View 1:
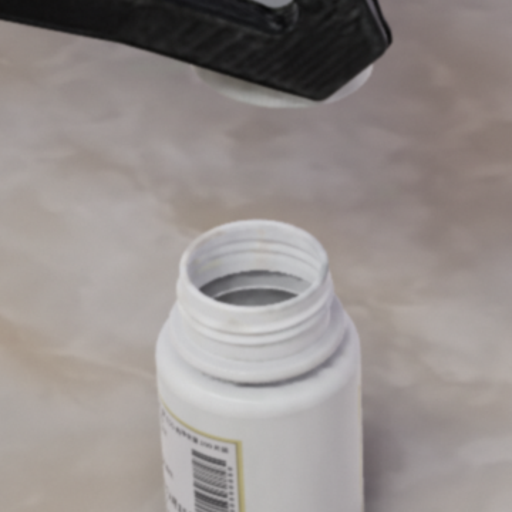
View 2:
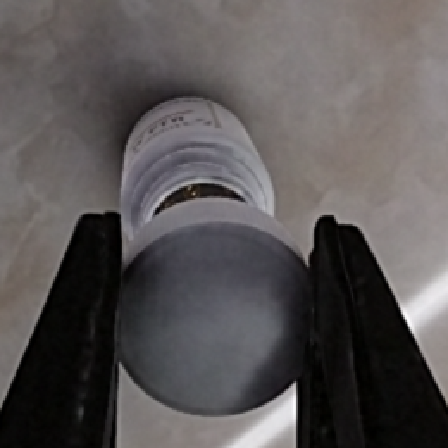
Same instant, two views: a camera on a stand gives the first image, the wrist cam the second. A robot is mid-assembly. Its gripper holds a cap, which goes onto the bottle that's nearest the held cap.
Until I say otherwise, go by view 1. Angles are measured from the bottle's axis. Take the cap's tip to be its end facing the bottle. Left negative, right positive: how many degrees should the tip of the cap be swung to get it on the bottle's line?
4°
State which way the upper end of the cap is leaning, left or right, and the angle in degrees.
Right, 4 degrees
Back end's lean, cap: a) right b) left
a
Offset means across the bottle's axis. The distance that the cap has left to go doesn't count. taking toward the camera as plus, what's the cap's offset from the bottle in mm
-1.9 mm
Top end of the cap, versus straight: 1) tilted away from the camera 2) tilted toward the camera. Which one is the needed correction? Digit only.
2
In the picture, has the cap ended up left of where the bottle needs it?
No
